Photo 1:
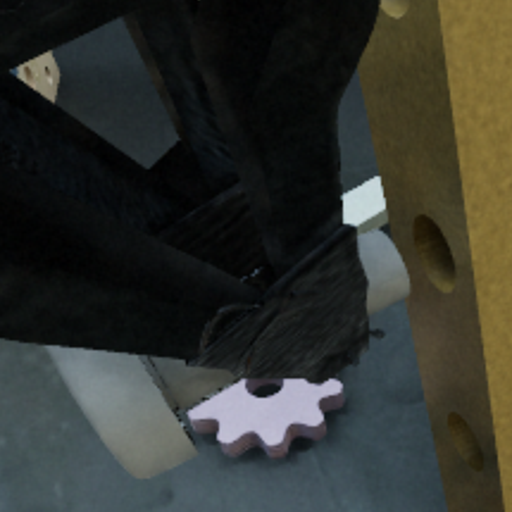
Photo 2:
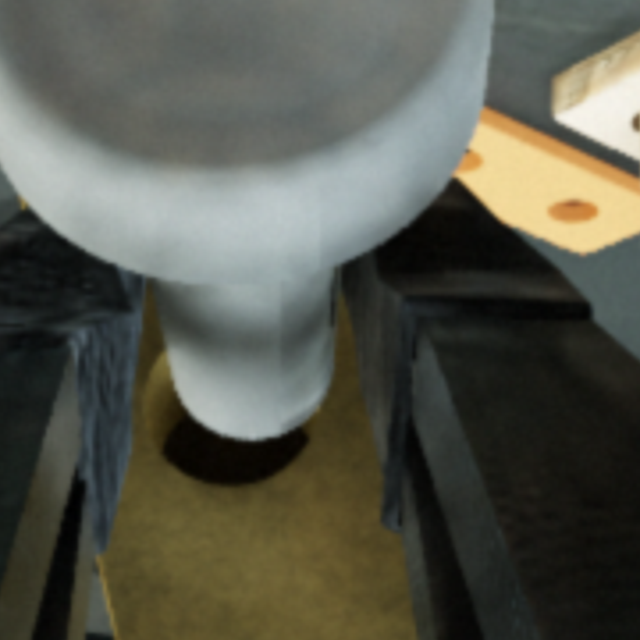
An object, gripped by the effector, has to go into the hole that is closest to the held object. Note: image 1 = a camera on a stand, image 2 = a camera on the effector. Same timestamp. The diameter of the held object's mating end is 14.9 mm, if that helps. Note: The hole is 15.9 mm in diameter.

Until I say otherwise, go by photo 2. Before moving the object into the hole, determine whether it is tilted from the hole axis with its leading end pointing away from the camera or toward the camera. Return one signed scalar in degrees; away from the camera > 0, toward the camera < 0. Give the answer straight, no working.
-4.2
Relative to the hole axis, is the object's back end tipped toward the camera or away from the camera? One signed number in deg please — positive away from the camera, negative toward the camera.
4.2
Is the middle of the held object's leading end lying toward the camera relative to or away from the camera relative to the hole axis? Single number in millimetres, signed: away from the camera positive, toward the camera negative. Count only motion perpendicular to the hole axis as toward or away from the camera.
0.2
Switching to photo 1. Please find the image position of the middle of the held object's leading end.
(392, 263)
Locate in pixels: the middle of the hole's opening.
(433, 254)
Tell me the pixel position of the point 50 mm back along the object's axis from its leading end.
(123, 381)
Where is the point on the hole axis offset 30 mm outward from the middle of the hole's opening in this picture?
(287, 308)
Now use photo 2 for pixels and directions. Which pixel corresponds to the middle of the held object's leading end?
(252, 367)
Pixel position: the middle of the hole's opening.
(230, 402)
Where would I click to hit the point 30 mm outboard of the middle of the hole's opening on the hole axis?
(217, 267)
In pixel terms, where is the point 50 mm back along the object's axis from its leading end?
(229, 22)
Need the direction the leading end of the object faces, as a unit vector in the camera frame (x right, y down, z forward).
[0.01, 0.57, 0.82]
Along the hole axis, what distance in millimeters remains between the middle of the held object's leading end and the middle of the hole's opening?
8.0 mm
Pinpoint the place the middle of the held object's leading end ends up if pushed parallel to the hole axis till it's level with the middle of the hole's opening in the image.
(254, 398)
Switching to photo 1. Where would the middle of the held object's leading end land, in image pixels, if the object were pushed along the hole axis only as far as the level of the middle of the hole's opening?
(428, 249)
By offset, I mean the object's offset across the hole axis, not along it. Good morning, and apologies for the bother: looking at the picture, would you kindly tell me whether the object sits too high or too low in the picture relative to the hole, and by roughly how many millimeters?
Too high, by 1.1 mm
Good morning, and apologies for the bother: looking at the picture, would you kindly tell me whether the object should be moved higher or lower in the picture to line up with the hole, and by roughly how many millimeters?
Lower, by 1.1 mm
